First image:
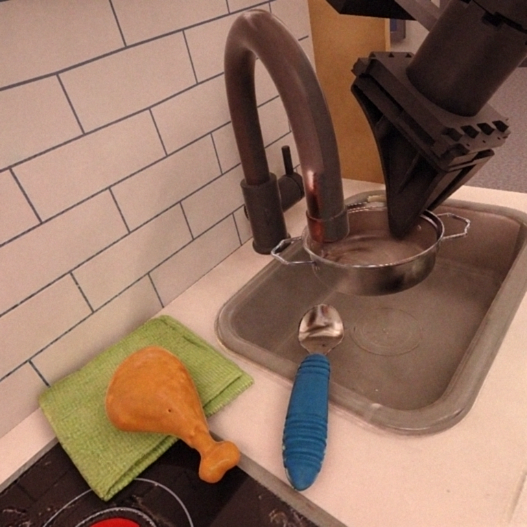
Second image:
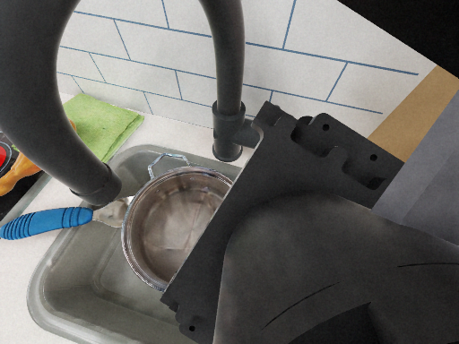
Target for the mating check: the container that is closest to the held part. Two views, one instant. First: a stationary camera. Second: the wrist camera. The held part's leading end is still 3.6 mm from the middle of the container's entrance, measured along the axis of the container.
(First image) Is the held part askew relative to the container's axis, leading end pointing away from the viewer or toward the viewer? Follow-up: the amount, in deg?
4.6 deg toward
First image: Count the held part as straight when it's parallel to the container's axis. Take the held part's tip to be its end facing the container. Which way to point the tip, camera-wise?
Away from the camera.
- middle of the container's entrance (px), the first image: (383, 268)
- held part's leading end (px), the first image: (371, 265)
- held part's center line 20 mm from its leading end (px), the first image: (370, 242)
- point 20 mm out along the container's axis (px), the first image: (382, 247)
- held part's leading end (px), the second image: (192, 230)
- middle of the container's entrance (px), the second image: (194, 240)
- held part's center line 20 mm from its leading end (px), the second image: (191, 224)
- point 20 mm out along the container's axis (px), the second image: (191, 235)
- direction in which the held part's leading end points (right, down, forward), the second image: [-0.11, 0.52, 0.85]
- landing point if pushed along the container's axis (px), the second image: (192, 231)
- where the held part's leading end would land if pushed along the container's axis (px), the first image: (372, 269)
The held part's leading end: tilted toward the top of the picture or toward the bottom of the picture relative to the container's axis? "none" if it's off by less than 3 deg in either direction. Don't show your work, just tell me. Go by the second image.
none
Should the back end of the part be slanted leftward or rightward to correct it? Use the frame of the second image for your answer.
It should be slanted leftward.
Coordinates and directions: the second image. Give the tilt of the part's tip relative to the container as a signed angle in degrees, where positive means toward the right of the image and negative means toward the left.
-4.5°
